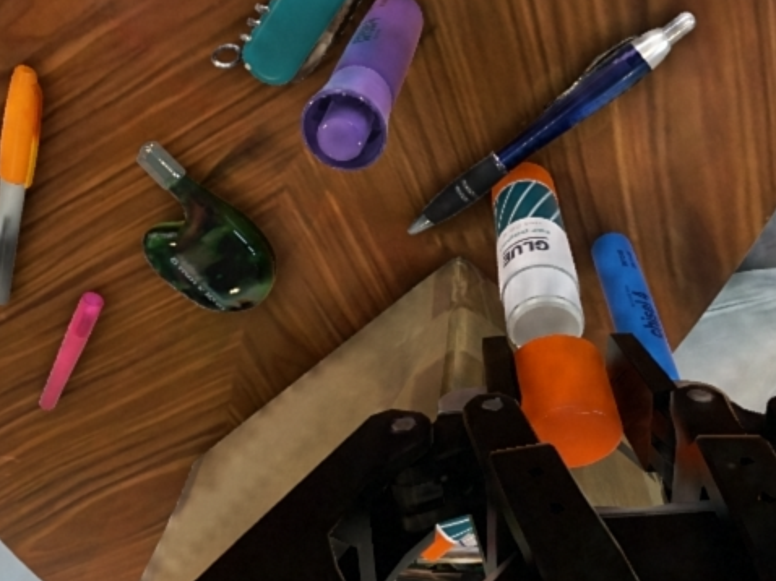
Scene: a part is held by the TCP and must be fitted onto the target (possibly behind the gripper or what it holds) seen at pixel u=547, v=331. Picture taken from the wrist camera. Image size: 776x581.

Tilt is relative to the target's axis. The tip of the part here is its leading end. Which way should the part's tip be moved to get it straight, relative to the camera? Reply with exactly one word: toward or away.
away
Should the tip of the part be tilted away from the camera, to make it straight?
Yes
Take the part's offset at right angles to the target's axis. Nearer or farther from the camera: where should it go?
farther
